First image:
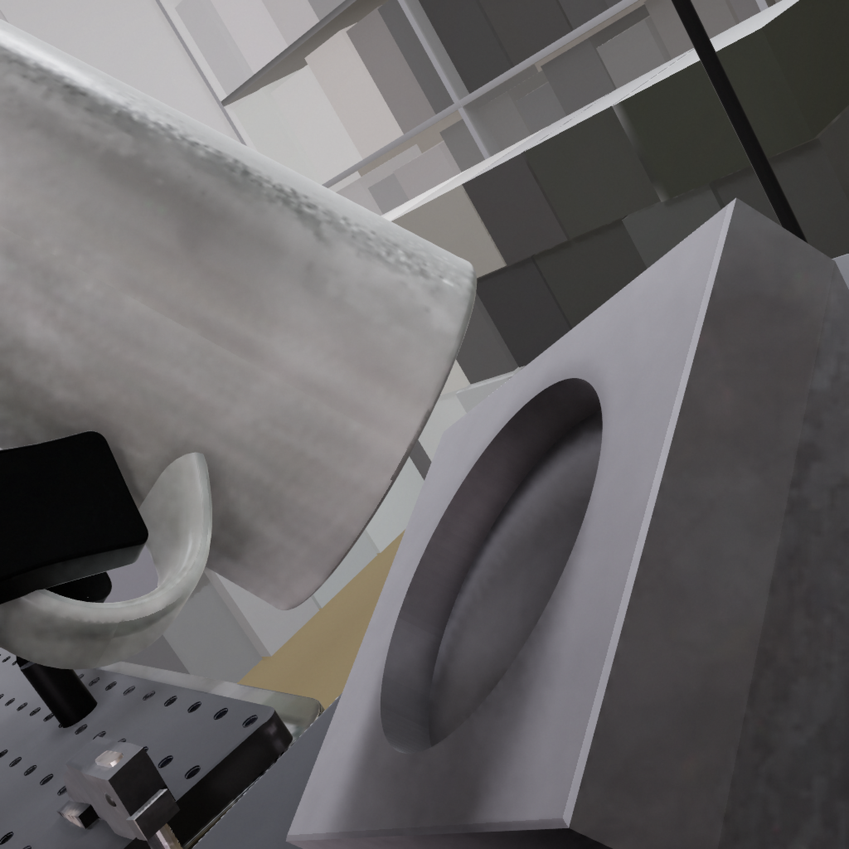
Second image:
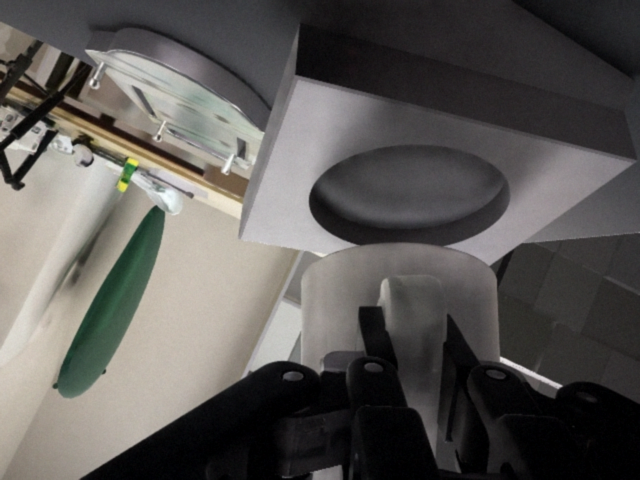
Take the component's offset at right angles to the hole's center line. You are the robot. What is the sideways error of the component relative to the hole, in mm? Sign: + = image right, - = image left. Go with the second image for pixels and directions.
-5 mm

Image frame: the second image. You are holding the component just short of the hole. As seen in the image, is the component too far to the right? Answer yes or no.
No

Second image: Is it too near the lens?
No

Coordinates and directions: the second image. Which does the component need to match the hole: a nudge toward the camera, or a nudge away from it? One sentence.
It needs a nudge toward the camera.

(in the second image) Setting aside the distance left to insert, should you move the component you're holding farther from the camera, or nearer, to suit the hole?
Nearer
